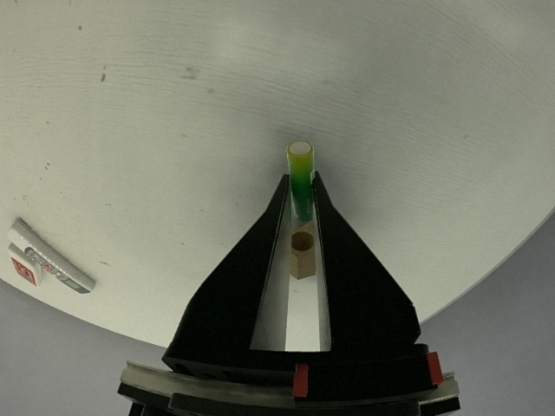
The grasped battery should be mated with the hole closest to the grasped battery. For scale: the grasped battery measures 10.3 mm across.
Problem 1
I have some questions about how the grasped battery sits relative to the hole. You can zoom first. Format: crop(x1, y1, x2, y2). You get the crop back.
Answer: crop(230, 140, 360, 270)
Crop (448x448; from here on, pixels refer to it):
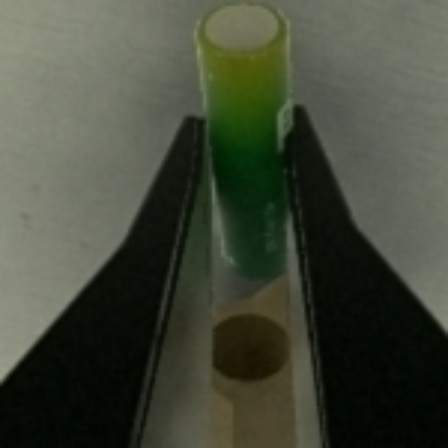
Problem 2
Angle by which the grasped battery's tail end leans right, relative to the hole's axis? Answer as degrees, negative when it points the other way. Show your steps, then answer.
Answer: Leading end at (258, 257)
30 mm back along its center line: (248, 116)
If it were straight, that would be at (259, 90)
The difference has a component of 11.2 px left
At about 8.16 px/mm, that's 11.2 / 8.16 = 1.4 mm
Its tail end leans asin(1.4 / 30) = 3° that way, so its leading end points right
So: -3
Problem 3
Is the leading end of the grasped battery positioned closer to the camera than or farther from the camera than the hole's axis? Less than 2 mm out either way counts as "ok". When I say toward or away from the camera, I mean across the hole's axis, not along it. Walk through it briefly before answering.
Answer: Leading end at (258, 257), hole at (248, 346)
Gap along the axis ≈ 23.3 mm
Pushed straight in, it lands at (256, 354)
Its miss has a component of 7.2 px closer to the camera
Scale that way ≈ 4.75 px/mm
Offset = 7.2 / 4.75 = 1.5 mm
So: ok
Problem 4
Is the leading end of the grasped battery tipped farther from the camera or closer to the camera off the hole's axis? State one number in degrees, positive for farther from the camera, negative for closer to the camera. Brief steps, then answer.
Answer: Leading end at (258, 257)
30 mm back along its center line: (248, 116)
If it were straight, that would be at (259, 90)
The difference has a component of 23.4 px closer to the camera
At about 4.87 px/mm, that's 23.4 / 4.87 = 4.8 mm
Its tail end leans asin(4.8 / 30) = 9° that way, so its leading end points farther from the camera
So: +9
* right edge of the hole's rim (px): (291, 347)
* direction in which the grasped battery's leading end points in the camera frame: [0.12, 0.59, 0.80]
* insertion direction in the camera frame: [0.06, 0.71, 0.70]
